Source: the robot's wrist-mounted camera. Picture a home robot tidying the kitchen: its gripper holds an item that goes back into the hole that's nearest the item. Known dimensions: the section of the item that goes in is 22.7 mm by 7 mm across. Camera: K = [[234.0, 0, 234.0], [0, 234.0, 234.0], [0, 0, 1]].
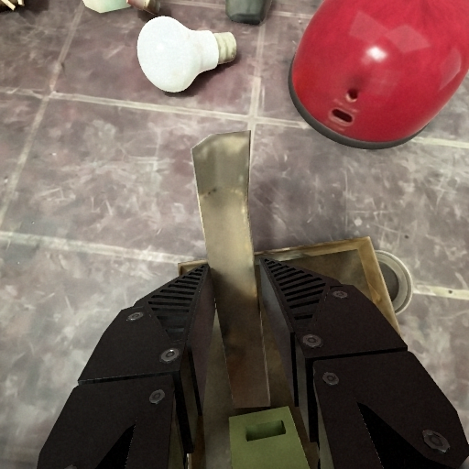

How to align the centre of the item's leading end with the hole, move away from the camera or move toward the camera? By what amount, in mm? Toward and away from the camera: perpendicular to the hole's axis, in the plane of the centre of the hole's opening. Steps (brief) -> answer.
Leading end at (252, 403), hole at (265, 430)
Gap along the axis ≈ 19.6 mm
Pushed straight in, it lands at (256, 430)
Its miss has a component of 0.8 px away from the camera
Scale that way ≈ 1.64 px/mm
Offset = 0.8 / 1.64 = 0.5 mm
Final answer: 0.5 mm toward

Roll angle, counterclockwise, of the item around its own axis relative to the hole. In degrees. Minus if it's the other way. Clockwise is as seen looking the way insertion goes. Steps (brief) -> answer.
Across its leading end, its midline runs from (234, 404) to (270, 403)
Matched to the hole, that would run from (234, 407) to (270, 400)
So it's rolled about 11° clockwise
Final answer: -11

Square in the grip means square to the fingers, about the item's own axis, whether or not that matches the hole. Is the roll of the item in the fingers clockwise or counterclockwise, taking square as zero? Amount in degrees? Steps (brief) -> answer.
Across its leading end, its midline runs from (234, 404) to (270, 403)
Square in the fingers, that would run from (234, 406) to (270, 401)
So it's rolled about 7° clockwise
Final answer: 7° clockwise

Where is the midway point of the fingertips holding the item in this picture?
(237, 284)

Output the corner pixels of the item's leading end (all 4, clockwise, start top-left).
(234, 398), (270, 398), (270, 408), (233, 409)
